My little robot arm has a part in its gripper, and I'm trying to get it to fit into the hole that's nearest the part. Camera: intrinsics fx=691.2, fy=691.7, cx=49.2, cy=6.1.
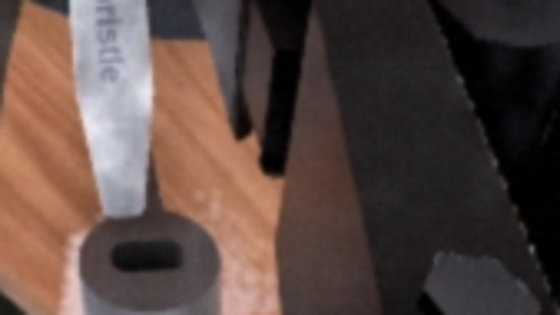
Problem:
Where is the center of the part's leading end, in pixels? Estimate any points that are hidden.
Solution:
(123, 207)
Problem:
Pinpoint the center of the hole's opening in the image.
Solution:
(147, 255)
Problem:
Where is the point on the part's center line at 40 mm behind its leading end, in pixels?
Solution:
(111, 47)
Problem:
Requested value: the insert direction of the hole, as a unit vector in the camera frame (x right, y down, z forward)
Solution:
[0.12, 0.91, 0.40]
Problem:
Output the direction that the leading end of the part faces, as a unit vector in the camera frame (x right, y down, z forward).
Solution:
[0.11, 0.90, 0.43]
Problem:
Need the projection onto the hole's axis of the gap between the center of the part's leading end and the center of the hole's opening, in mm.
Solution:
7 mm
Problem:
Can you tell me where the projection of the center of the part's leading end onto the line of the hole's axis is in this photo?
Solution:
(145, 228)
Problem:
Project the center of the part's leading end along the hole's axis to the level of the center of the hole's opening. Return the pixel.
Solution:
(125, 233)
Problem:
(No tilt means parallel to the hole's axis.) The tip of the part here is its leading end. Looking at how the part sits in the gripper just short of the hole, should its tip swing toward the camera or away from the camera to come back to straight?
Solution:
Its tip should swing 2° toward the camera.
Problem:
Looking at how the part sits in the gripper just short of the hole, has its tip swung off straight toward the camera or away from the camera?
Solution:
Its tip has swung 2° away from the camera.
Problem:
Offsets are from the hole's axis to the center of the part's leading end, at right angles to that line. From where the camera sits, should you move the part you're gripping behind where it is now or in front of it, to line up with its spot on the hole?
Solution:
In front
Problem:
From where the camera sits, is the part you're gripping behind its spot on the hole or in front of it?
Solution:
Behind
